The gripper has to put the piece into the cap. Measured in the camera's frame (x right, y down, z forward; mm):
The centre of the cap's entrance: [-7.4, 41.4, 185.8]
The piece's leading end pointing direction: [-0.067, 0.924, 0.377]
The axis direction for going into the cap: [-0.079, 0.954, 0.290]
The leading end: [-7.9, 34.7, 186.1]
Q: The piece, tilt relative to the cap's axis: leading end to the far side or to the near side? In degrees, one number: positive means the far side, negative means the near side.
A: 5
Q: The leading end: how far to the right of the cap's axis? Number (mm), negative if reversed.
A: -1
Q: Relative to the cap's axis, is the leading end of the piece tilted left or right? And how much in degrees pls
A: Right, 1 degree
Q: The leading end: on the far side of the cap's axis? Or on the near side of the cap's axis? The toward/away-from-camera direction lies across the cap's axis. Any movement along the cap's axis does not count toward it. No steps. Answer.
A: Far side
